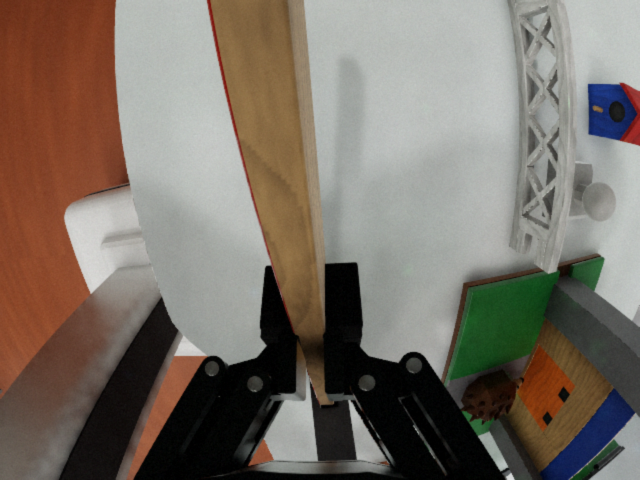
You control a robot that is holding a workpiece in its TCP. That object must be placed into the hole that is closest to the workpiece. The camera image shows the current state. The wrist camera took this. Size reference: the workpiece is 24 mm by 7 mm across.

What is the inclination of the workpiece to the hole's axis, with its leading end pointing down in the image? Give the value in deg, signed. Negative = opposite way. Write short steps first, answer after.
Leading end at (326, 381)
50 mm back along its center line: (319, 343)
If it were straight, that would be at (322, 350)
The difference has a component of 8.0 px up in the image
At about 2.79 px/mm, that's 8.0 / 2.79 = 2.9 mm
Its back end leans asin(2.9 / 50) = 3° that way, so its leading end points down in the image
=> 3
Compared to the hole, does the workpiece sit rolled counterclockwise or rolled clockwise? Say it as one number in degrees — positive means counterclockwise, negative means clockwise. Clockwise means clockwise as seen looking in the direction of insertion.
-6
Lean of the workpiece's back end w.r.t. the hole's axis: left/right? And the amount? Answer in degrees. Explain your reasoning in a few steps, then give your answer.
Leading end at (326, 381)
50 mm back along its center line: (319, 343)
If it were straight, that would be at (322, 350)
The difference has a component of 3.2 px left
At about 3.01 px/mm, that's 3.2 / 3.01 = 1.1 mm
Its back end leans asin(1.1 / 50) = 1° that way, so its leading end points right
=> left, 1 degree
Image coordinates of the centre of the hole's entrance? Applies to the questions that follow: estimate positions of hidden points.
(326, 382)
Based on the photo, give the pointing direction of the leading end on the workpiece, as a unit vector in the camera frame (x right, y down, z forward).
[0.06, 0.68, 0.73]
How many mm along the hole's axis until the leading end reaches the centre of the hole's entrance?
Hard to tell from nearly end-on: about 0 to 11 mm. A look from the side would help.
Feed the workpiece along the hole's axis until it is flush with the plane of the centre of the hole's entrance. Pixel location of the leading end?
(326, 382)
